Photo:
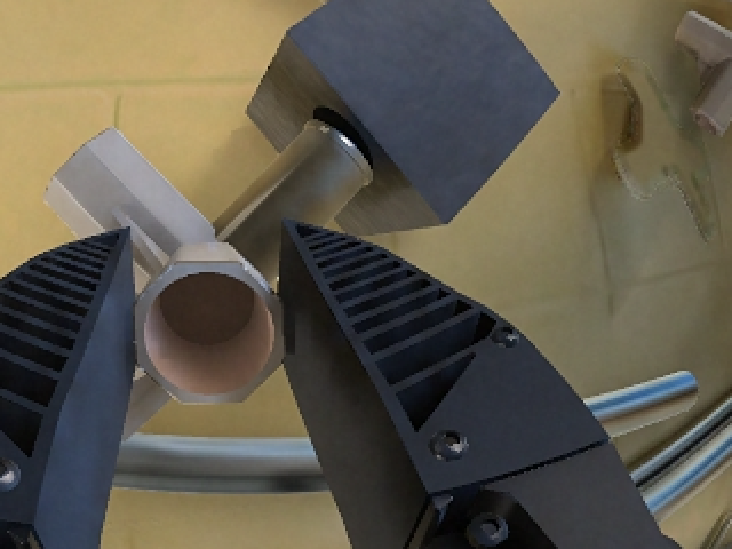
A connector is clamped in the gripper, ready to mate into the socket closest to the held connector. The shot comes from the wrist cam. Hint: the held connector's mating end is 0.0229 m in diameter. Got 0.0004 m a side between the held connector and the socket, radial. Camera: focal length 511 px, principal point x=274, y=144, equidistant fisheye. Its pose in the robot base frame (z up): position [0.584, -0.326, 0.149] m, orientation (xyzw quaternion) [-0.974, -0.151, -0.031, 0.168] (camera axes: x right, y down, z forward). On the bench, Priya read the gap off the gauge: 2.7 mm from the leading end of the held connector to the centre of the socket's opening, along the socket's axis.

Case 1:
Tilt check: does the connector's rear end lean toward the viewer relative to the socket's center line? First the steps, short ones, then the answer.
If it were straight, the connector would be seen about 67° from end-on
It's seen about 74° from end-on
Its rear end leans 74 - 67 = 7° away from the viewer, so its leading end points toward the viewer
So: No
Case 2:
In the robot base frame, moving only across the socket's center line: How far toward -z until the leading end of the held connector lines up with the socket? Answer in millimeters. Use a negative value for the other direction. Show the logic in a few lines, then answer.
Move toward the bottom of the picture ≈ -1.4 mm, along [0.84, -0.53, -0.09]
Move away from the viewer ≈ 8.4 mm, along [-0.08, 0.05, -1.00]
z: -1.4 × -0.09 + 8.4 × -1.0 = -8.3 mm
So: 8.3
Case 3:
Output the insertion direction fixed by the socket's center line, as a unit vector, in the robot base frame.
[0.53, 0.85, 0.00]
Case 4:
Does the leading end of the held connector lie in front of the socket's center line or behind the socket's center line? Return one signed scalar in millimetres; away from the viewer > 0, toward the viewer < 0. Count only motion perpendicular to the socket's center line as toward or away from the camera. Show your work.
Leading end at x=347, y=142, socket at x=341, y=140
Gap along the axis ≈ 2.7 mm
Pushed straight in, it lands at x=354, y=136
Its miss has a component of 12.3 px toward the viewer
Scale that way ≈ 1.47 px/mm
Offset = 12.3 / 1.47 = 8.4 mm
So: -8.4
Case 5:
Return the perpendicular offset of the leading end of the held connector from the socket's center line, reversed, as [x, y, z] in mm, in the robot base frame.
[-1.8, 1.1, -8.2]
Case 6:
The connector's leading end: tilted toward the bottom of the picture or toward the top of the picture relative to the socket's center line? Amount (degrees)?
Up, 6°
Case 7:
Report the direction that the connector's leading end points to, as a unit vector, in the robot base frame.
[0.45, 0.89, 0.13]
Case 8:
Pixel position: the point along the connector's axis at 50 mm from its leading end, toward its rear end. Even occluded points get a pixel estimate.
x=213, y=282
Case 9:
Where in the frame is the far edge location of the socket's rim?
x=330, y=150
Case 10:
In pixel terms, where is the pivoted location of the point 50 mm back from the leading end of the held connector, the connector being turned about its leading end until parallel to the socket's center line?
x=198, y=268
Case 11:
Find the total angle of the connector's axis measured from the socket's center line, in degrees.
9°
